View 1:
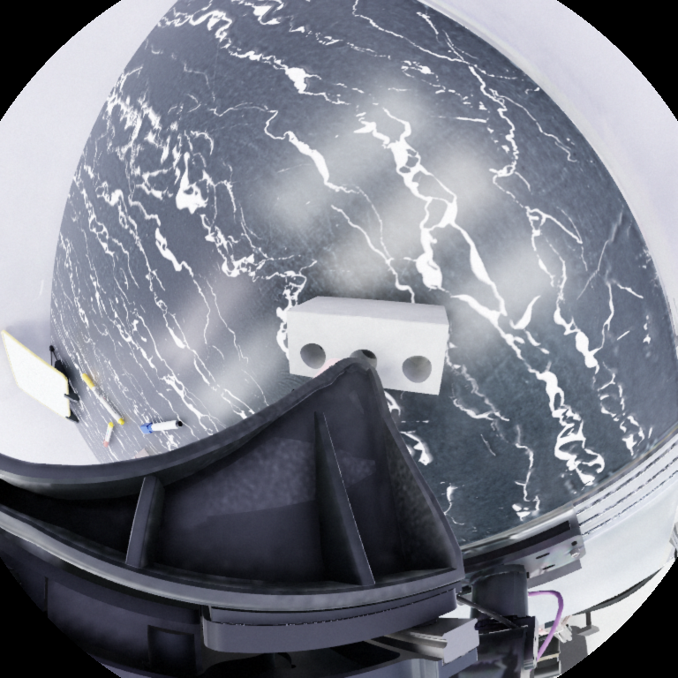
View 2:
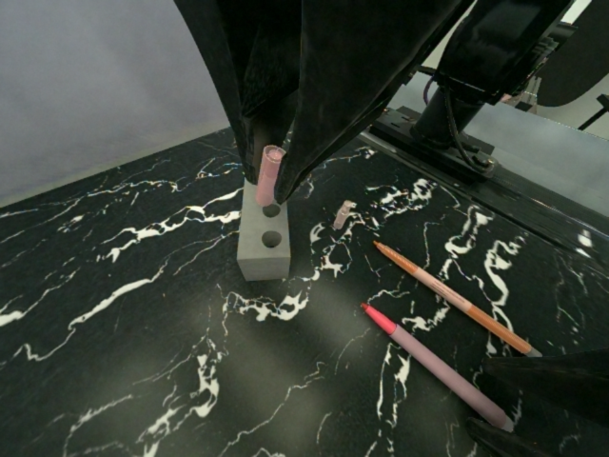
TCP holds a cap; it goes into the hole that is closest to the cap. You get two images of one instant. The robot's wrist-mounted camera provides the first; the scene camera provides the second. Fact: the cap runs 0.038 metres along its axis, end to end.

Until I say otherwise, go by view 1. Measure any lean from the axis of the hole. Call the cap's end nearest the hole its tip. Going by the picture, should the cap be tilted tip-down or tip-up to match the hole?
tip-down
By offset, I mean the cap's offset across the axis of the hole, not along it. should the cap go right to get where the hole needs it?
yes
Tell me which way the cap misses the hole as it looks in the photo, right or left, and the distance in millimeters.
Left, 6 millimeters
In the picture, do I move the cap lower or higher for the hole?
Move it lower in the picture.
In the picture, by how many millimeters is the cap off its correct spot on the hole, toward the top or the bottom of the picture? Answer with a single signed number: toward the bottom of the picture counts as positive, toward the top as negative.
-4 mm
